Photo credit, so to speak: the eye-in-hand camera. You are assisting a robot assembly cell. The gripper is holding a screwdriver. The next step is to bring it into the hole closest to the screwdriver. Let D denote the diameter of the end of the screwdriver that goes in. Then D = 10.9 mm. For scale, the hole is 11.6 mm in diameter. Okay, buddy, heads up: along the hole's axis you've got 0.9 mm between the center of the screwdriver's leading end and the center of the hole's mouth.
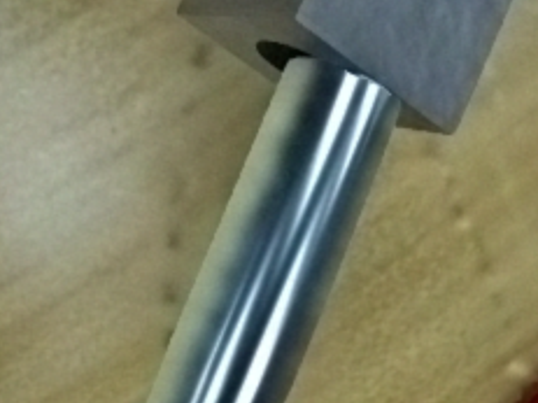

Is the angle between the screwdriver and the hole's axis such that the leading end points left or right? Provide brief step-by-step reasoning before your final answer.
Leading end at (345, 81)
20 mm back along its center line: (259, 292)
If it were straight, that would be at (243, 286)
The difference has a component of 17.0 px right
At about 11.96 px/mm, that's 17.0 / 11.96 = 1.4 mm
Its back end leans asin(1.4 / 20) = 4° that way, so its leading end points left
So: left
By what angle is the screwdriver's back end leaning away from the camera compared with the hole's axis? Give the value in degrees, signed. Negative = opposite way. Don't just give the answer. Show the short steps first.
If it were straight, the screwdriver would be seen about 75° from end-on
It's seen about 76° from end-on
Its back end leans 76 - 75 = 1° away from the camera, so its leading end points towards the camera
So: 1
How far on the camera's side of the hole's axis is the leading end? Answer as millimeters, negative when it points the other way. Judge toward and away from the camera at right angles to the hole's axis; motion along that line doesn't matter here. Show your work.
Leading end at (345, 81), hole at (309, 71)
Gap along the axis ≈ 0.9 mm
Pushed straight in, it lands at (350, 72)
Its miss has a component of 17.0 px towards the camera
Scale that way ≈ 2.76 px/mm
Offset = 17.0 / 2.76 = 6.2 mm
So: 6.2
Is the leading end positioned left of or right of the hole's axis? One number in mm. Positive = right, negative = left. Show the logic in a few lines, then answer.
Leading end at (345, 81), hole at (309, 71)
Gap along the axis ≈ 0.9 mm
Pushed straight in, it lands at (350, 72)
Its miss has a component of 36.3 px right
Scale that way ≈ 10.92 px/mm
Offset = 36.3 / 10.92 = 3.3 mm
So: 3.3
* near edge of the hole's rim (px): (316, 56)
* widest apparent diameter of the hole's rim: 122 px
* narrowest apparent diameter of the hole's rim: 30 px
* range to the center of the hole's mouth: 8.8 cm
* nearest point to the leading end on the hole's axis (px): (305, 79)
